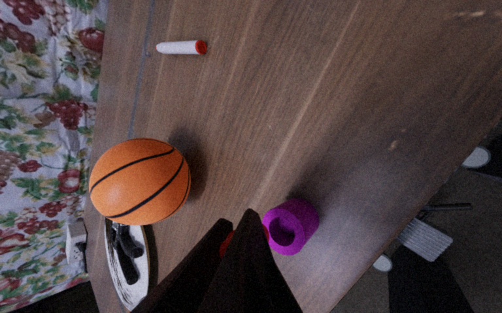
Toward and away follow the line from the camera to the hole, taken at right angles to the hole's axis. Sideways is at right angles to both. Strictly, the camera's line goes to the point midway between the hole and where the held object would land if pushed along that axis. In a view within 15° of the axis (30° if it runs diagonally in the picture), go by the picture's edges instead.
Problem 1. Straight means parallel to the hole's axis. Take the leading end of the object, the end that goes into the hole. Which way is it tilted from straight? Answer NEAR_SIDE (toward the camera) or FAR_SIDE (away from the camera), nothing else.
FAR_SIDE

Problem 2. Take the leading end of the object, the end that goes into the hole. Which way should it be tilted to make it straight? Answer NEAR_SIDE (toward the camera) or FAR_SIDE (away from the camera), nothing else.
NEAR_SIDE

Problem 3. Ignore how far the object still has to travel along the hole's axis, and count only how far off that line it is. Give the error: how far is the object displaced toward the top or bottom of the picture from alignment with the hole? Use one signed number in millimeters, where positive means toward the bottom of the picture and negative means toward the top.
-7.9 mm
